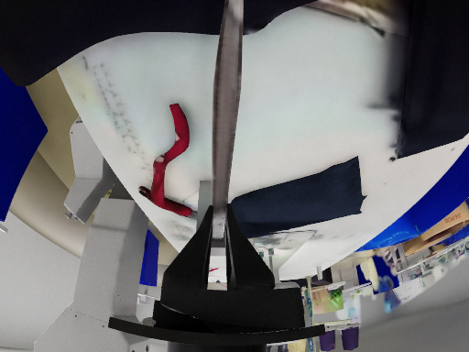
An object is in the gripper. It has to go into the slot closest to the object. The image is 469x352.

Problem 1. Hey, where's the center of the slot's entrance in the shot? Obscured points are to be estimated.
(217, 240)
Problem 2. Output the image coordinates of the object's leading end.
(218, 237)
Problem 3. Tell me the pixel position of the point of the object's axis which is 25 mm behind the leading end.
(218, 229)
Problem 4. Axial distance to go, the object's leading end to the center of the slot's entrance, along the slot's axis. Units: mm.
Can't tell exactly from this far: about 0 to 6 mm. A closer look would help.
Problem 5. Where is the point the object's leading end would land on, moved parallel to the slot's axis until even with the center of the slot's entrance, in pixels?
(218, 238)
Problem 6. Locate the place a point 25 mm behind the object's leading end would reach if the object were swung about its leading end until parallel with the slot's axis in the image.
(218, 228)
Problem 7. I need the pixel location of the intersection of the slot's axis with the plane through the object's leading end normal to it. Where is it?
(217, 239)
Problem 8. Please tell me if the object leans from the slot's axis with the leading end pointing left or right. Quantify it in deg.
1° left
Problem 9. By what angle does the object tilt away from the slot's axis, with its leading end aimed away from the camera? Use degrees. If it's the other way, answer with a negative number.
1
